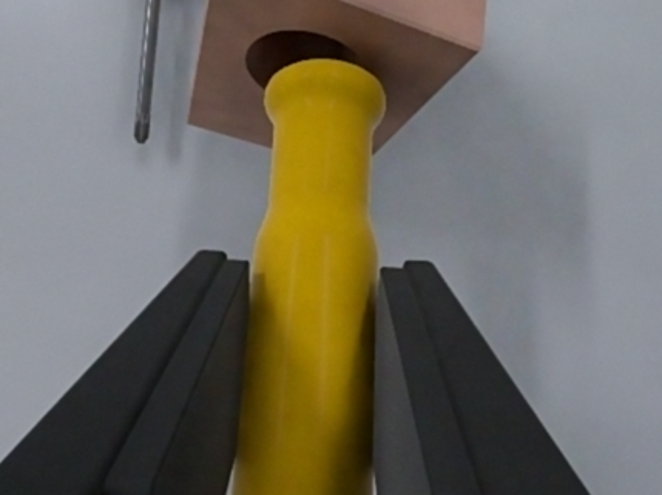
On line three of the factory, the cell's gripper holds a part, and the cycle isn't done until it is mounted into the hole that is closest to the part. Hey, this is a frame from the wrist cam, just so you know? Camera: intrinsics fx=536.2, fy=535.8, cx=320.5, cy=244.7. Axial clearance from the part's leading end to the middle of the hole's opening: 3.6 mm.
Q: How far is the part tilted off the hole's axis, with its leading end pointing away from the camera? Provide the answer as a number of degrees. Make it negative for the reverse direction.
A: 1
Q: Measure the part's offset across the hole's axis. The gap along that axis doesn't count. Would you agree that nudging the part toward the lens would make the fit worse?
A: Yes
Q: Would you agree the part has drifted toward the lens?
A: Yes
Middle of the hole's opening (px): [306, 72]
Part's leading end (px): [325, 92]
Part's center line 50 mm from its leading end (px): [306, 417]
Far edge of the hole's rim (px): [301, 105]
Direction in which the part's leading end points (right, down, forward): [0.05, -0.95, 0.30]
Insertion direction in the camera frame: [0.15, -0.94, 0.29]
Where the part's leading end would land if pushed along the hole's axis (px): [328, 73]
